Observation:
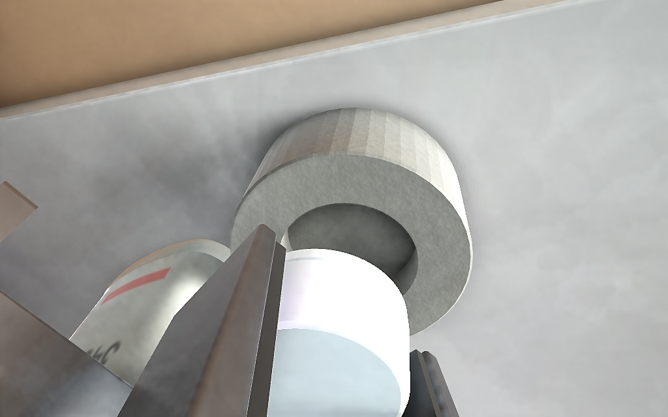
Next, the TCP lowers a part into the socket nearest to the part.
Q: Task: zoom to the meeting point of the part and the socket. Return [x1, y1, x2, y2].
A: [170, 67, 520, 417]
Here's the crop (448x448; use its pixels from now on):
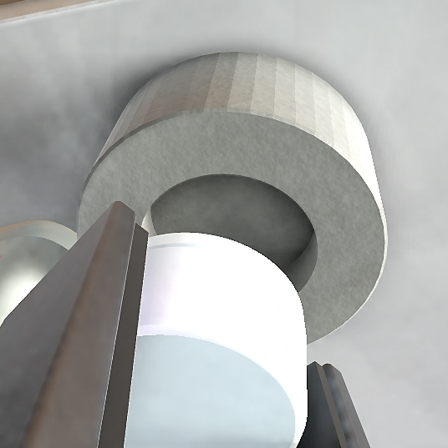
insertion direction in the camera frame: [0.11, -0.53, 0.84]
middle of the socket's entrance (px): [227, 249]
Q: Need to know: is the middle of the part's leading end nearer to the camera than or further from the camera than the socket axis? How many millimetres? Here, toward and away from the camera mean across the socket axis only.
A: nearer, 6.5 mm
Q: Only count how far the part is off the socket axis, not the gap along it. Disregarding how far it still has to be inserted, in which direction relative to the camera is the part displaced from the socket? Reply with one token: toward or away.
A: toward
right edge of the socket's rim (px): [315, 264]
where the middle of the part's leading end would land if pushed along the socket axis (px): [213, 223]
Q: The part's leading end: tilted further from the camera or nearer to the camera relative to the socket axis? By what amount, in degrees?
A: further, 0.4°
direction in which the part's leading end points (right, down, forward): [0.11, -0.52, 0.85]
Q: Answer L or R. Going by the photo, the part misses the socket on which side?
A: L
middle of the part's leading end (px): [195, 318]
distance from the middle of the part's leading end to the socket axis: 7.6 mm
